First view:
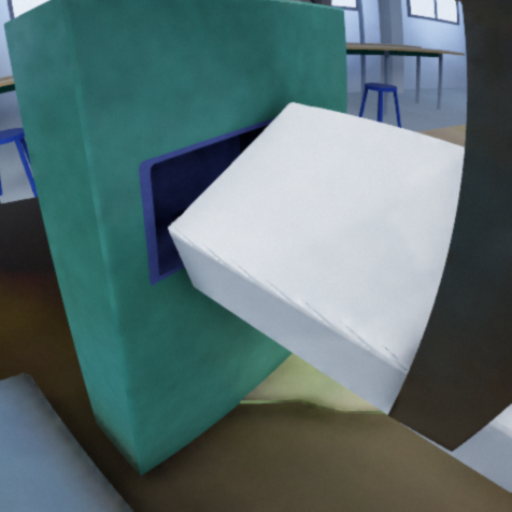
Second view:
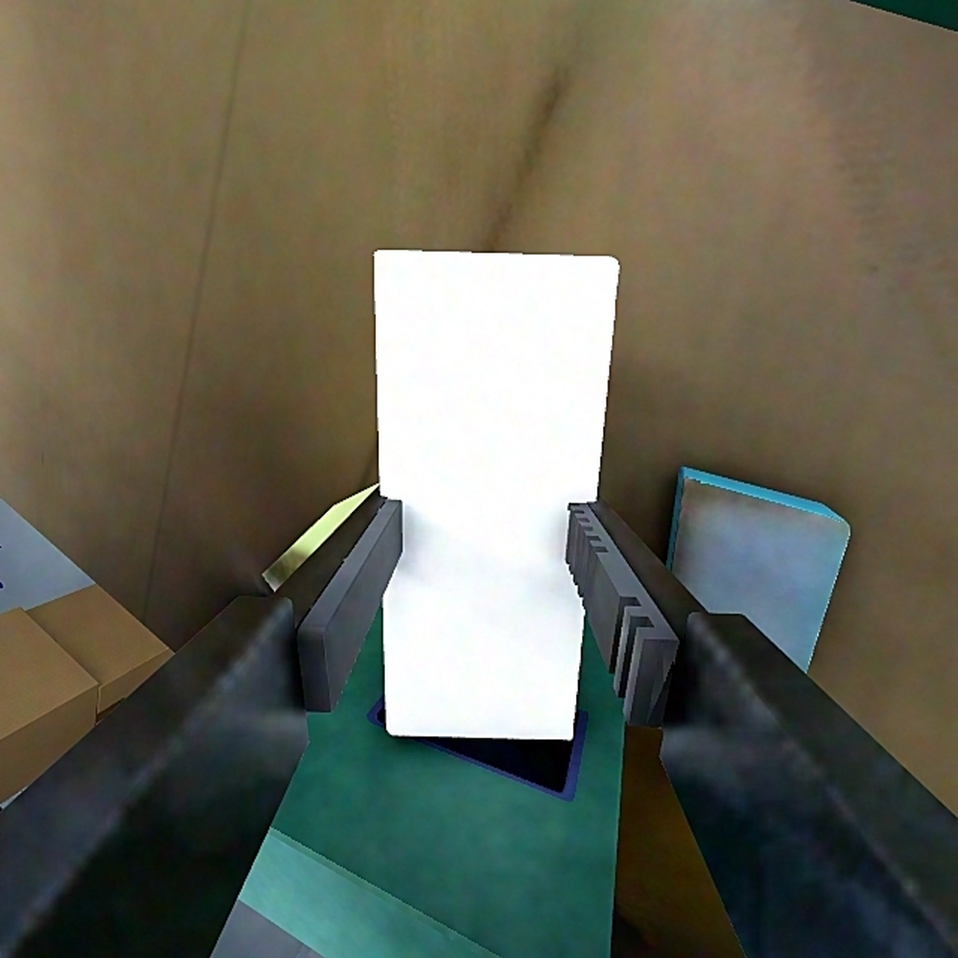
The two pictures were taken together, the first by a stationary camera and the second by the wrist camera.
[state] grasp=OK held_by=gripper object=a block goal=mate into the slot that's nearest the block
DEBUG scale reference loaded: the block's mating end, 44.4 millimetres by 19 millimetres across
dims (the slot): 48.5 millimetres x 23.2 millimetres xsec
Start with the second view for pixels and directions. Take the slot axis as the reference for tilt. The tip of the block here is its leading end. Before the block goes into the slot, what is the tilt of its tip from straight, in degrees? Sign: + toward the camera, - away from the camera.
+4°
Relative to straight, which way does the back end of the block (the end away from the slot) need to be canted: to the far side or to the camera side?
Camera side
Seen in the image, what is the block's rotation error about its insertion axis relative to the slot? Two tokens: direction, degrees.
anticlockwise 22
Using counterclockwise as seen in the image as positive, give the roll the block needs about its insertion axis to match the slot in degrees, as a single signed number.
-22
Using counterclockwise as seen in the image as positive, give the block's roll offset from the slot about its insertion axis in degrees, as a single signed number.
22
